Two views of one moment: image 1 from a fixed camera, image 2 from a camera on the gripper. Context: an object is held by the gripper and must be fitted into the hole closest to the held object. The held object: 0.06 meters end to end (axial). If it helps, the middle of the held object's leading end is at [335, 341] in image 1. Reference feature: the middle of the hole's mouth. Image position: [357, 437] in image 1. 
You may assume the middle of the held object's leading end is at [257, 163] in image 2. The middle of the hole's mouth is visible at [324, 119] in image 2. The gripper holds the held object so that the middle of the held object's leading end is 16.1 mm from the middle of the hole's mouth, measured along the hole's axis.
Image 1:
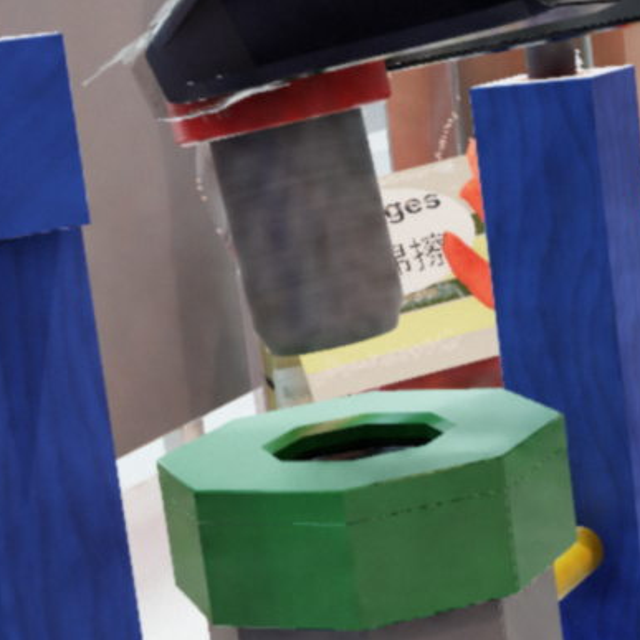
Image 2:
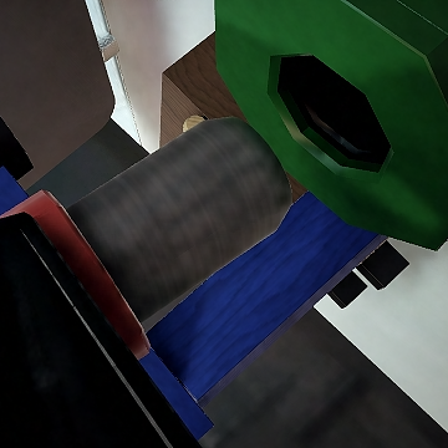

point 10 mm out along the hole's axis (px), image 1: [349, 378]
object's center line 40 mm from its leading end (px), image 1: [278, 99]
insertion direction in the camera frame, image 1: [0.12, 0.98, 0.17]
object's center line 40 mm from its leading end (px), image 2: [81, 280]
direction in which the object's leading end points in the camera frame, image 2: [0.83, -0.55, 0.13]
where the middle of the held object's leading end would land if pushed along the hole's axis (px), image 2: [317, 112]
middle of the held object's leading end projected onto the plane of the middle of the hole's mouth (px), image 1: [347, 437]
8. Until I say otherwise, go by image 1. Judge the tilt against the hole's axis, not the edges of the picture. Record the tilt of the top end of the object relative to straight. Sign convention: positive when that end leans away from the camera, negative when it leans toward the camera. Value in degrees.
3.6°
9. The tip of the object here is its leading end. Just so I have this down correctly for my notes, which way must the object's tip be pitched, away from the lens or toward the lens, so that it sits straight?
Away
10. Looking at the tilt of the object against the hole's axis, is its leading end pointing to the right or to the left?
right
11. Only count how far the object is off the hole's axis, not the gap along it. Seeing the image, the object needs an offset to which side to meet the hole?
The right
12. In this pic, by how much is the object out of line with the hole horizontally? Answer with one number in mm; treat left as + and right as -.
+1.5 mm
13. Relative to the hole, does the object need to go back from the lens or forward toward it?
Forward toward the lens, 1.3 mm.
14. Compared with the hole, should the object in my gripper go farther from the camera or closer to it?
It should go closer to the camera.
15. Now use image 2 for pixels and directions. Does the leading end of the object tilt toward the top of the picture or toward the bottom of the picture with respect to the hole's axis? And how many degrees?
down, 6.6 degrees
